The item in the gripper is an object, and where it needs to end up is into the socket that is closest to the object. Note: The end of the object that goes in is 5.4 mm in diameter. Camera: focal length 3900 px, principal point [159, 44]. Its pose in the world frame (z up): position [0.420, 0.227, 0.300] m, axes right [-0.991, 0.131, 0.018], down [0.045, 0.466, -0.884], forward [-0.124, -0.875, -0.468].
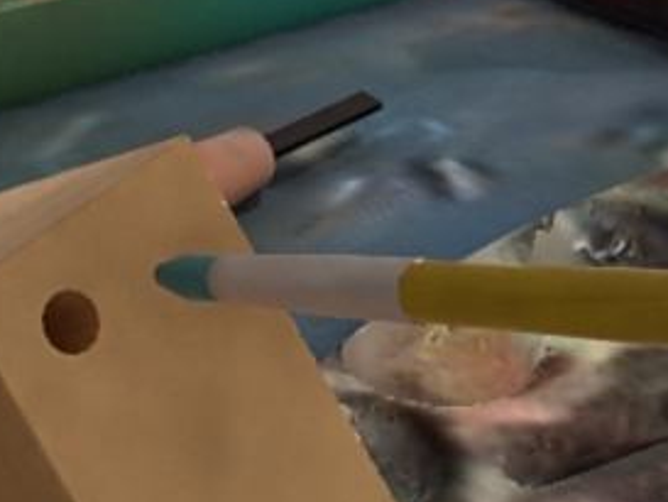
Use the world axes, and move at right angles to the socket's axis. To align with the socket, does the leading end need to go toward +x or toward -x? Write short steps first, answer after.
Move toward the bottom of the picture ≈ 2.3 mm, along [-0.19, 0.54, -0.82]
Move further from the camera ≈ -4.2 mm, along [-0.90, -0.43, -0.07]
x: 2.3 × -0.19 + -4.2 × -0.9 = 3.3 mm
Final answer: +x

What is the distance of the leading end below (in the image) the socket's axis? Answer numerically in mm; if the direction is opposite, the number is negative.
-2.3

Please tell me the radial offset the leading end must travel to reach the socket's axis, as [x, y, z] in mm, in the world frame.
[3.3, 3.0, -1.6]

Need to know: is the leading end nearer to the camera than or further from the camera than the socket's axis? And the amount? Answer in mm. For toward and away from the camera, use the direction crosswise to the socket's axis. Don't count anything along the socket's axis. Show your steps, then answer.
Leading end at [161, 274], socket at [71, 322]
Gap along the axis ≈ 11.3 mm
Pushed straight in, it lands at [102, 289]
Its miss has a component of 38.6 px further from the camera
Scale that way ≈ 9.26 px/mm
Offset = 38.6 / 9.26 = 4.2 mm
Final answer: 4.2 mm further

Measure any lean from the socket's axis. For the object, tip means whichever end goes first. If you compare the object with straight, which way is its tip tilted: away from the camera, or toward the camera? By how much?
Away from the camera, 2 degrees

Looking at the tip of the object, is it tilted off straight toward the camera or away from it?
Away

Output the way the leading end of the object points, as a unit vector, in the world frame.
[0.38, -0.82, -0.43]
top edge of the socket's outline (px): [63, 289]
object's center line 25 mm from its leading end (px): [303, 283]
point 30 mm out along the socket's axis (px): [233, 282]
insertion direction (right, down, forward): [-0.49, 0.18, 0.85]
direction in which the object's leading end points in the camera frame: [-0.49, 0.02, 0.87]
